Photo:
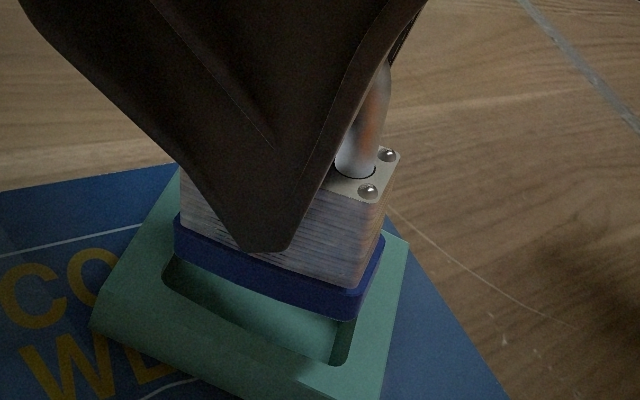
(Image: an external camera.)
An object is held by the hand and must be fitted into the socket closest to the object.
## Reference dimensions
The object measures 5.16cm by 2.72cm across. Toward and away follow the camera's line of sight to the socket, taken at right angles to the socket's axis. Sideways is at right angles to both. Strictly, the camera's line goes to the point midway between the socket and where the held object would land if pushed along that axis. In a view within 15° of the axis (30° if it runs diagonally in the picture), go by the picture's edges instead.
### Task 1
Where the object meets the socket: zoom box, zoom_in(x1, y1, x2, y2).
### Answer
zoom_in(90, 10, 480, 400)
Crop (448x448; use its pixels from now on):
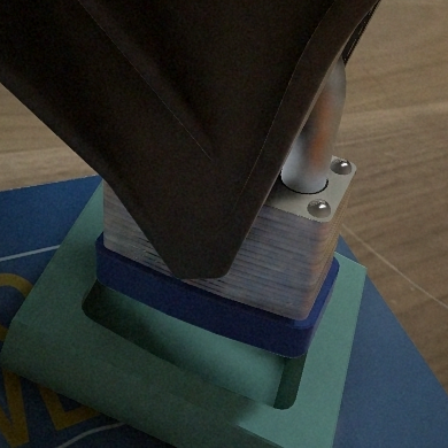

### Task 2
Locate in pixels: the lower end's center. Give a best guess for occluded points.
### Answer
x=214, y=288

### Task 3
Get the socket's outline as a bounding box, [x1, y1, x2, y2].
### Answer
[71, 224, 315, 420]

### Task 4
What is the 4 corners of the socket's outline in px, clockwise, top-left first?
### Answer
x=124, y=224, x=315, y=320, x=290, y=420, x=71, y=315

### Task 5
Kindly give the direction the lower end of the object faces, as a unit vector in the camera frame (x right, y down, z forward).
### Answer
[-0.13, 0.74, 0.66]

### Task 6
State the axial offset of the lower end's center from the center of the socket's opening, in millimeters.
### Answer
10 mm

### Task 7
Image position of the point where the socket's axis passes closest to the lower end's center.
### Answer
x=219, y=296

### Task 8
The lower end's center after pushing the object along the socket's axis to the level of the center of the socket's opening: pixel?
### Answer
x=199, y=310

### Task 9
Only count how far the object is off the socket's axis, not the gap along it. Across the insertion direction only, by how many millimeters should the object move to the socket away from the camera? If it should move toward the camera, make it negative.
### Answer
-1 mm

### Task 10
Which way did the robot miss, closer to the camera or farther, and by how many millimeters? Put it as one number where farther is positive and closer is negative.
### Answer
+1 mm

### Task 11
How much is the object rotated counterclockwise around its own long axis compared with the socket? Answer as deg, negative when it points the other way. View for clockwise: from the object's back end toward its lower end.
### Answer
-8

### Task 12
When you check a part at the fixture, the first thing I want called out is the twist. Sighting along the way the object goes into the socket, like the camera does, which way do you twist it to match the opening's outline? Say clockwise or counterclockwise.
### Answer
counterclockwise

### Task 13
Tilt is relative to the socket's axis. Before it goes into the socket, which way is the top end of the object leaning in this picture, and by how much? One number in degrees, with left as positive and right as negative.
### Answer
18°

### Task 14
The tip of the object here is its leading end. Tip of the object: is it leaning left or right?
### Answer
Right.

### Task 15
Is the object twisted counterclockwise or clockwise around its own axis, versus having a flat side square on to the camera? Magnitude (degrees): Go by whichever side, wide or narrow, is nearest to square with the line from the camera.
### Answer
Clockwise, 19°
